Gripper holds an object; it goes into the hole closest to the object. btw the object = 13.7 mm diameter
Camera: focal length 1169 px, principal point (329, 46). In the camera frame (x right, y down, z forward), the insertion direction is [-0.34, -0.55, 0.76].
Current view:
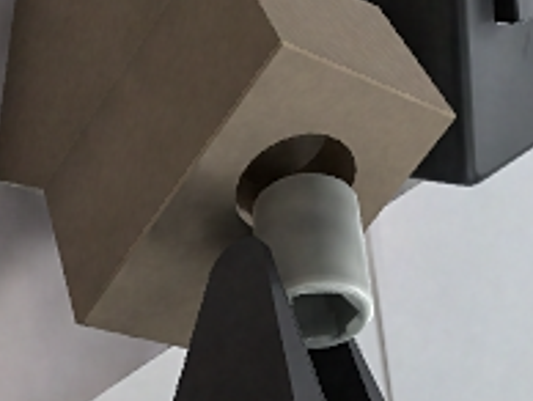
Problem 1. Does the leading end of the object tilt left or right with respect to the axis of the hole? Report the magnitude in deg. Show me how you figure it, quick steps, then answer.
Leading end at (305, 204)
10 mm back along its center line: (311, 266)
If it were straight, that would be at (331, 257)
The difference has a component of 22.2 px left
At about 8.07 px/mm, that's 22.2 / 8.07 = 2.8 mm
Its back end leans asin(2.8 / 10) = 16° that way, so its leading end points right
Answer: Right, 16°
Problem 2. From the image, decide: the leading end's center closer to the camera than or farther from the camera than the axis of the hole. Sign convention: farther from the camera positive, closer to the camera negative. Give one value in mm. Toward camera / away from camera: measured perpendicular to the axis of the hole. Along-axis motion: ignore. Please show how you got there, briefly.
Leading end at (305, 204), hole at (296, 184)
Gap along the axis ≈ 2.3 mm
Pushed straight in, it lands at (299, 193)
Its miss has a component of 9.2 px farther from the camera
Scale that way ≈ 5.34 px/mm
Offset = 9.2 / 5.34 = 1.7 mm
Answer: 1.7
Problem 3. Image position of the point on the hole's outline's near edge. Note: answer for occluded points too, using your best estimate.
(275, 142)
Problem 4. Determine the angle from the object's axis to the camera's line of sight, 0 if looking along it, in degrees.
50°
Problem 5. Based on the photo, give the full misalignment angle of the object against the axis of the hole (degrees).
16°
